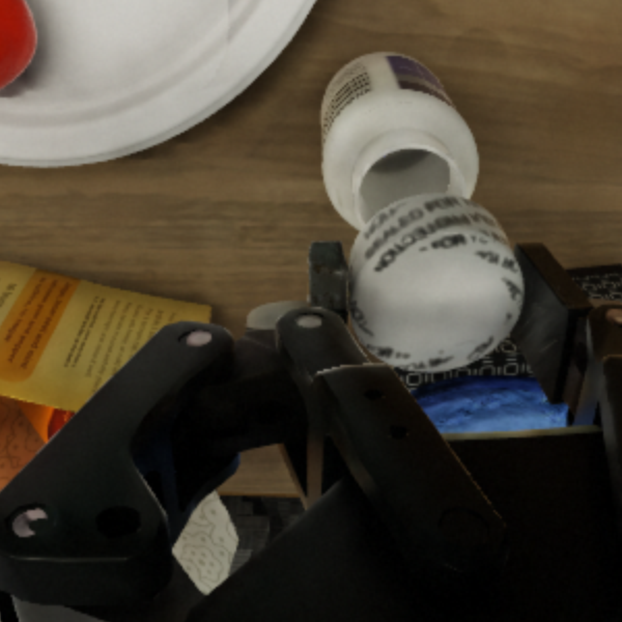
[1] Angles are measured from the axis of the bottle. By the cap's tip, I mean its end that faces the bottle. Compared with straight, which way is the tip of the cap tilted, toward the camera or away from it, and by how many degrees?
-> Toward the camera, 7°

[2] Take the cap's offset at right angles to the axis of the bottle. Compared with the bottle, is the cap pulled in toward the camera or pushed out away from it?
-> Pushed out

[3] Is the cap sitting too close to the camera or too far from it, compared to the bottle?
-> Too far
